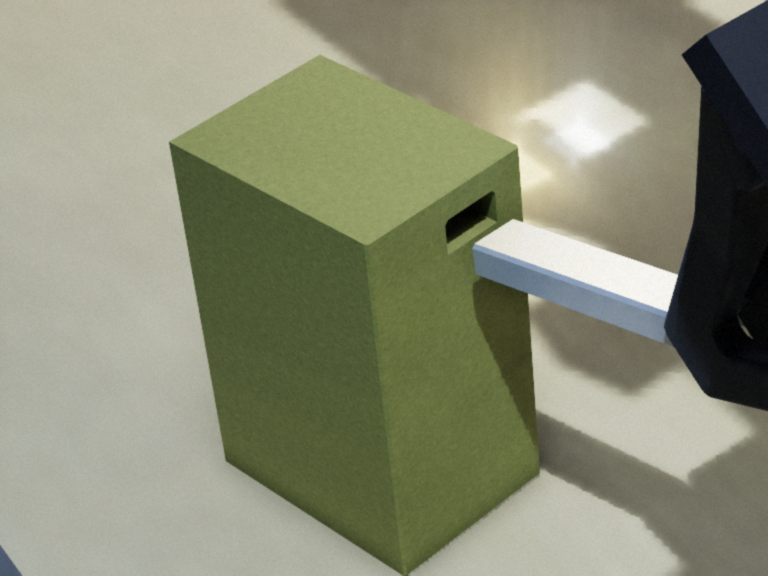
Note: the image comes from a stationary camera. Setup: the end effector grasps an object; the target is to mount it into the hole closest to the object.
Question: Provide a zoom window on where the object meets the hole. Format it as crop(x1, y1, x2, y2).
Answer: crop(350, 110, 620, 380)
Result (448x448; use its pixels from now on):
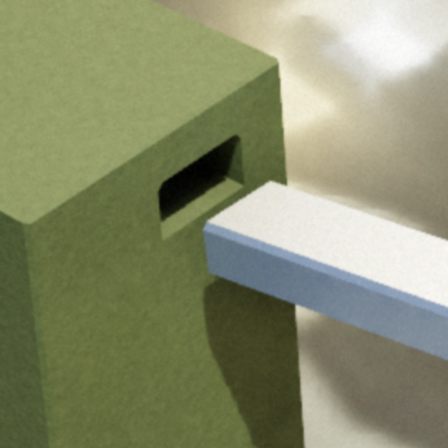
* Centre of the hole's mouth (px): (201, 185)
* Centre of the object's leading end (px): (241, 225)
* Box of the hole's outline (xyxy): [157, 131, 244, 241]
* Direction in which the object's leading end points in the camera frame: [-0.70, -0.27, 0.66]
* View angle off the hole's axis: 54°
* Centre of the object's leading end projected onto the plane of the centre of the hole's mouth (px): (204, 206)
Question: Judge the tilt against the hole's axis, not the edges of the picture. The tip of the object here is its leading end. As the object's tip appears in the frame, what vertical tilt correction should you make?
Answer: Tip tilted up
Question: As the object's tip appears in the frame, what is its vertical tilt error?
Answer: Tip tilted down
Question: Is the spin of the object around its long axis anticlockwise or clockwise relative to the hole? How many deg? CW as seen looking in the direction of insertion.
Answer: Clockwise, 3°
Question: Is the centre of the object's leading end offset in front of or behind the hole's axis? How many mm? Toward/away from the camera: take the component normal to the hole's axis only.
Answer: Behind, 2.2 mm
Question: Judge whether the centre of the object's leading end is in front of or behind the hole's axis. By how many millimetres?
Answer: Behind, 2.2 mm
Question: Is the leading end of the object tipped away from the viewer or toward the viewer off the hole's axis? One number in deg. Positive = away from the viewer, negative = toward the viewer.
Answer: 4
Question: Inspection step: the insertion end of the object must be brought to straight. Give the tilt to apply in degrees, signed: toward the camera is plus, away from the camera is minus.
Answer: 4°
